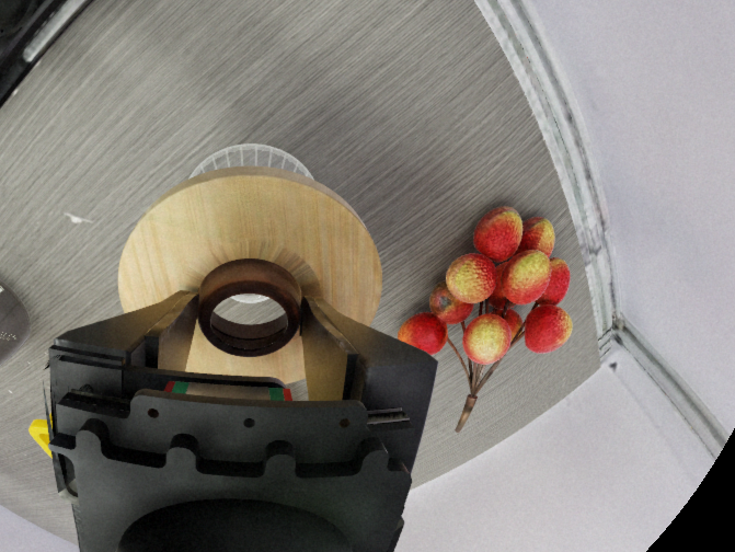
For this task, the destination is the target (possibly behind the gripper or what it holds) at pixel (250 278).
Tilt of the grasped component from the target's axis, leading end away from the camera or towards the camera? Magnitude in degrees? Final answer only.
away, 0.5°

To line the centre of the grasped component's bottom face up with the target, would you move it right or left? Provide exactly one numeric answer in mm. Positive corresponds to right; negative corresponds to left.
+0.3

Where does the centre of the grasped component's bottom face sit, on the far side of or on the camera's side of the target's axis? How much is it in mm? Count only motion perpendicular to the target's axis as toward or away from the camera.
camera's side, 4.0 mm

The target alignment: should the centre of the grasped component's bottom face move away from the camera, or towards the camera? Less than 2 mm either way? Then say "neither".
away

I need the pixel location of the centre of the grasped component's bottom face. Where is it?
(250,287)

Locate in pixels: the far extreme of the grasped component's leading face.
(248,372)

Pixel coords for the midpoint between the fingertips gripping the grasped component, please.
(247,331)

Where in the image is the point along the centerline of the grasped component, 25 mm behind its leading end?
(249,320)

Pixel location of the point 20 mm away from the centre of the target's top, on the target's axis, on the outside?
(250,302)

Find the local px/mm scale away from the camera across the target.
1.6

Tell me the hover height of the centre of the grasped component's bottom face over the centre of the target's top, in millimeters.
13.1 mm

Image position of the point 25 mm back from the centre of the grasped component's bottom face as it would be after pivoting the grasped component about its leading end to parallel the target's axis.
(249,321)

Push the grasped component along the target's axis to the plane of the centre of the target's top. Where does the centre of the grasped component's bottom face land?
(250,271)
